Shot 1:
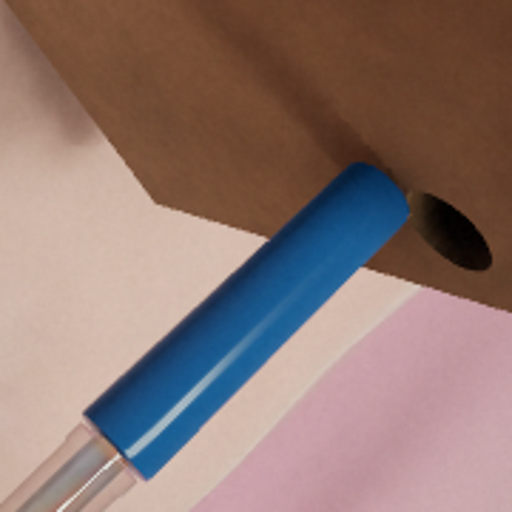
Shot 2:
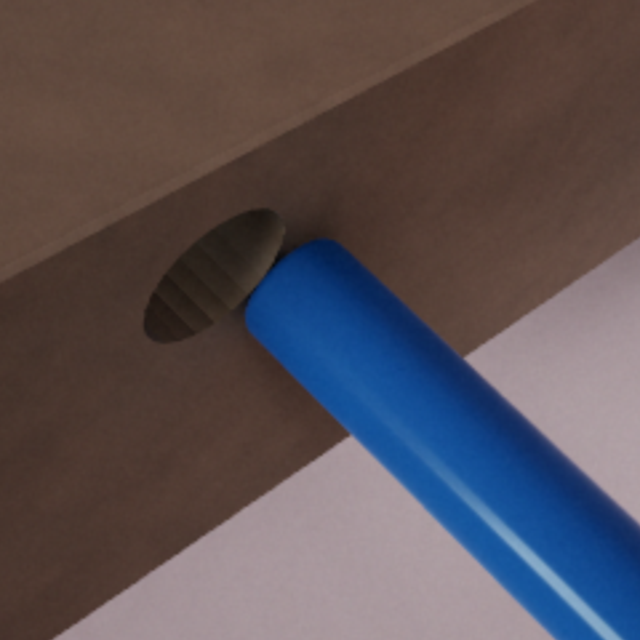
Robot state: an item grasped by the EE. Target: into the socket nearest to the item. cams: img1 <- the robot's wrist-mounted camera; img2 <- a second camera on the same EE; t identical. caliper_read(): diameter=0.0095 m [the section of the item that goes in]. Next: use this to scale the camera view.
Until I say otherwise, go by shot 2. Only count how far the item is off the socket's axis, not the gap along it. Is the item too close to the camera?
No.
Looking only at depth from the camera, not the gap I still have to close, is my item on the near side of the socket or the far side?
It's on the far side.
